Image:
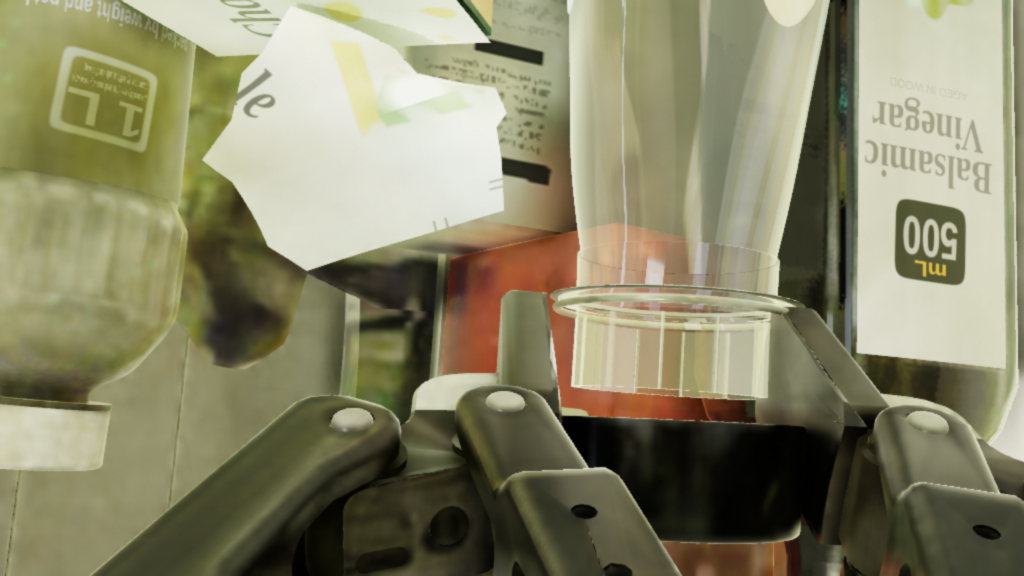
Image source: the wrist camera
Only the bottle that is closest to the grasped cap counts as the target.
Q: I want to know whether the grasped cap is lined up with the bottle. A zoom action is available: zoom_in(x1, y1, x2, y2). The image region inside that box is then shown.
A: zoom_in(440, 46, 970, 576)
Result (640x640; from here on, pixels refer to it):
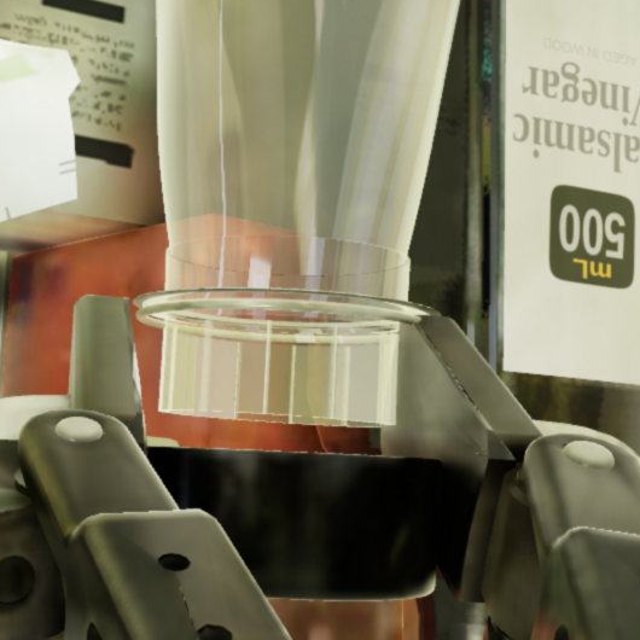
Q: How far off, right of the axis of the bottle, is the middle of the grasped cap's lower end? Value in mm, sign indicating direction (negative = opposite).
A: 0
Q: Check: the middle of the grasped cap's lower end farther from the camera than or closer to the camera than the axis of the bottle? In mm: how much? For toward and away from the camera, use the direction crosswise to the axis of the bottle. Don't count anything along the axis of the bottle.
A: Unclear from this view: somewhere between 25 mm closer and 4 mm closer. I'd look again from closer, or from another side.
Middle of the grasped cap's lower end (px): (273, 451)
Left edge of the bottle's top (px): (156, 410)
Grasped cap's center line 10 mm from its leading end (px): (270, 533)
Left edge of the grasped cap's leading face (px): (112, 444)
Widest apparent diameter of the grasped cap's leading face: 330 px
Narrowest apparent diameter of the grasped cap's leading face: 4 px
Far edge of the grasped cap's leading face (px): (273, 453)
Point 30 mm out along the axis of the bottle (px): (266, 634)
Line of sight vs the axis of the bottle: 88.0°
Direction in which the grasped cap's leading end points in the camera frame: [0.05, -0.99, 0.13]
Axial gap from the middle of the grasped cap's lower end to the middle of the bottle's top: 5 mm
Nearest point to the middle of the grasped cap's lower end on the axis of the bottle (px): (276, 453)
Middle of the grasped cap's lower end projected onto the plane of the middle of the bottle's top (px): (275, 412)
